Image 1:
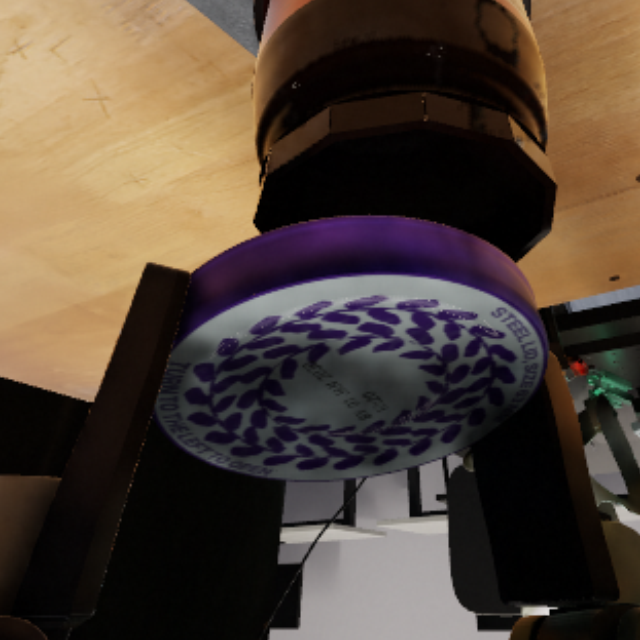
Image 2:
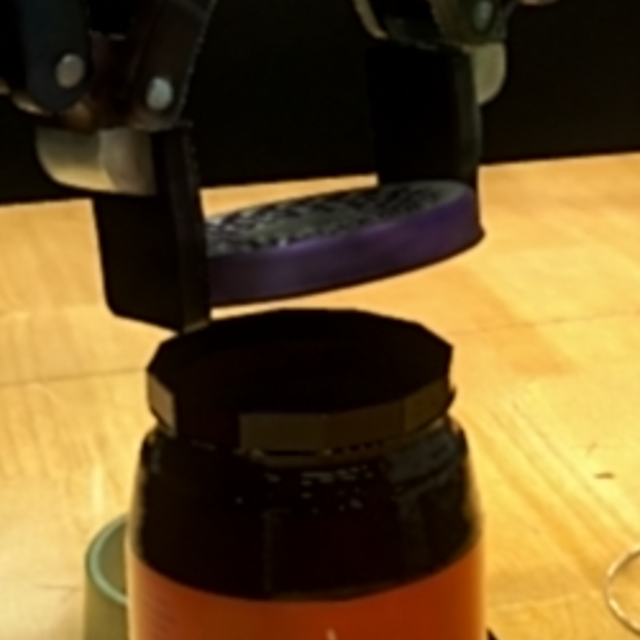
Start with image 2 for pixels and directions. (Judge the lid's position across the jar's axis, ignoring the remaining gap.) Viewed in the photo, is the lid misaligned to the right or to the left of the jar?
Right
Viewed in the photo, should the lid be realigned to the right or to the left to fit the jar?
Left
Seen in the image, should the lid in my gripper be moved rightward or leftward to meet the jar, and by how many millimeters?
Leftward, 2.0 mm
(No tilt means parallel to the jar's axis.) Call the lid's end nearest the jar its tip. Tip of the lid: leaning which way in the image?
Right
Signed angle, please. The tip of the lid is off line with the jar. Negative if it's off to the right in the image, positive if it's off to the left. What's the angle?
-8.6°
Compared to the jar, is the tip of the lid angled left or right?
Right.
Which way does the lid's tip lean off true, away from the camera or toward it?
Toward
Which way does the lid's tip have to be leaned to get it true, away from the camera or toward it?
Away
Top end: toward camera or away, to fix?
toward
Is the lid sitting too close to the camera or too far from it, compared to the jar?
Too close
